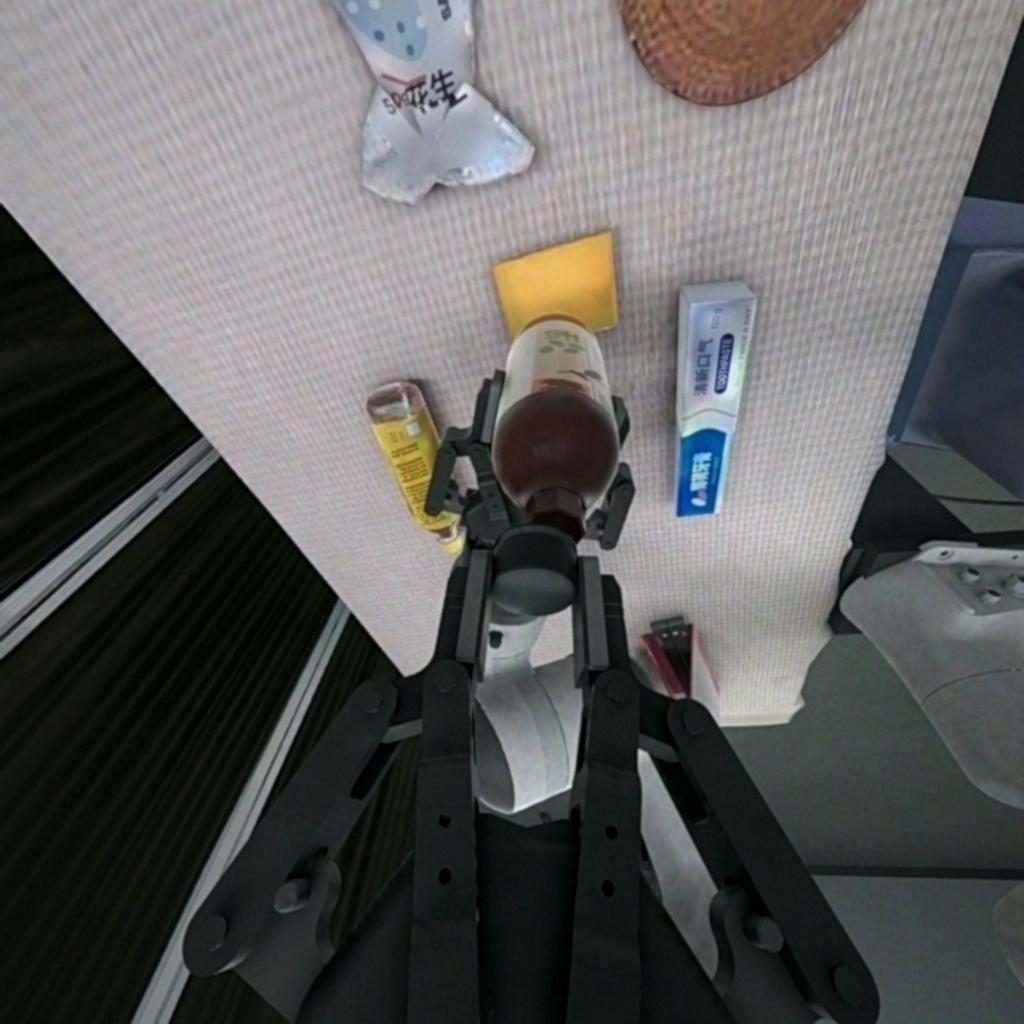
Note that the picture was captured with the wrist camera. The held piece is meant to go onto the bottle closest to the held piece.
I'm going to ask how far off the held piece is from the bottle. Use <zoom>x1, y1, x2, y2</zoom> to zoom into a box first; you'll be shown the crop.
<zoom>450, 420, 650, 620</zoom>
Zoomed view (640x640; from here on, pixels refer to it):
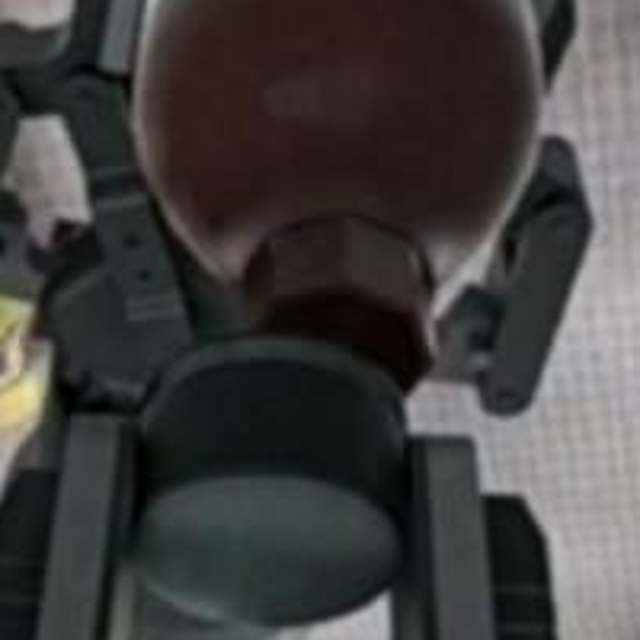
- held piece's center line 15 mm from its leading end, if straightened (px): [268, 529]
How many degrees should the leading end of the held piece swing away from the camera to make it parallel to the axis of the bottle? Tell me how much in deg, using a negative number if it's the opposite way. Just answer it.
5
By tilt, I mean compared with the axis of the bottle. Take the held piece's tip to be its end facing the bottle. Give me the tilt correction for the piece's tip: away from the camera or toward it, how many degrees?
Away from the camera, 5°
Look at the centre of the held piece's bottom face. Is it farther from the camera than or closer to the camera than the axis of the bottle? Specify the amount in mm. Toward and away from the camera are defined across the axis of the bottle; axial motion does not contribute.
closer, 6.1 mm
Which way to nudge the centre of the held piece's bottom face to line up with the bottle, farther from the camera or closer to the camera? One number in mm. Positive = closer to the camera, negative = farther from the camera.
-6.1
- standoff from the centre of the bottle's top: 17.2 mm
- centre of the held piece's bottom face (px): [271, 422]
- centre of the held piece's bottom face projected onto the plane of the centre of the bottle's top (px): [274, 318]
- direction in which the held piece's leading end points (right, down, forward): [0.07, -0.72, 0.69]
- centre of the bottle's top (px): [337, 356]
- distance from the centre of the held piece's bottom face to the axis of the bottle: 9.8 mm
